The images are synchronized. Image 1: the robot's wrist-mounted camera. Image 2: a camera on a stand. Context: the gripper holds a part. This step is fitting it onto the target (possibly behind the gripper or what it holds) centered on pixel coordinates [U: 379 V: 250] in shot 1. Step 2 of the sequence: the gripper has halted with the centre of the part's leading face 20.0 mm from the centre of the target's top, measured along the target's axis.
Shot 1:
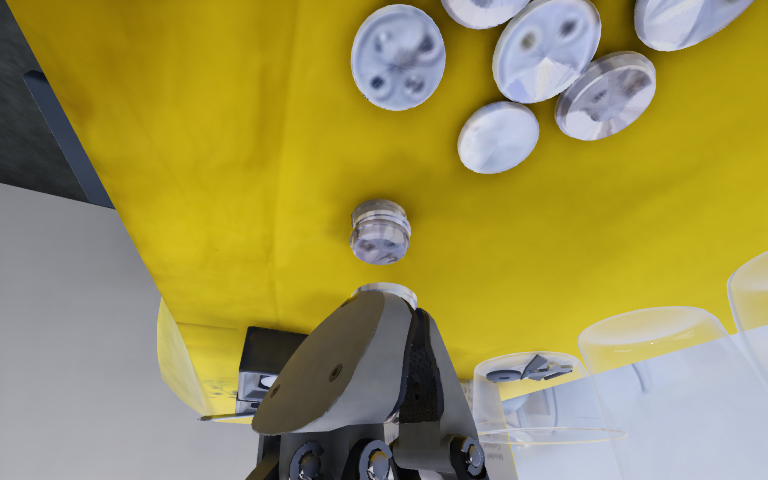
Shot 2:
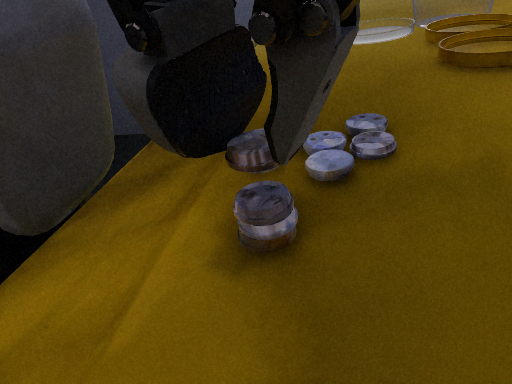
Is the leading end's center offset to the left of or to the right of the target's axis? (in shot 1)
Right

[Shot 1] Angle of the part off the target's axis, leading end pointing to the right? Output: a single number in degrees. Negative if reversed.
1

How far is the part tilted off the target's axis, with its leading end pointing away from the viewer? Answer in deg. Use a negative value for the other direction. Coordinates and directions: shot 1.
1

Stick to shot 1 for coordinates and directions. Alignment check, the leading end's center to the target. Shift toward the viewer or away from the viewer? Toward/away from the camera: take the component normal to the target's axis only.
Toward

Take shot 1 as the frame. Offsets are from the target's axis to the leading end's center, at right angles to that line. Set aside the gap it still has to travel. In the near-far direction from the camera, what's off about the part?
It's too far from the camera.
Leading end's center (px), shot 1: (383, 298)
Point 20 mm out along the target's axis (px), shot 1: (377, 292)
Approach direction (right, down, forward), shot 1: [0.02, -0.78, 0.62]
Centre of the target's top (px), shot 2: (261, 194)
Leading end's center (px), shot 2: (260, 156)
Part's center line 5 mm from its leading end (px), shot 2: (257, 144)
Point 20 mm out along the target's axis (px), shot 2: (253, 152)
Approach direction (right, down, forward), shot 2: [0.17, 0.84, 0.52]
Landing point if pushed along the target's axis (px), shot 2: (268, 199)
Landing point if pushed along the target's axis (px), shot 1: (384, 256)
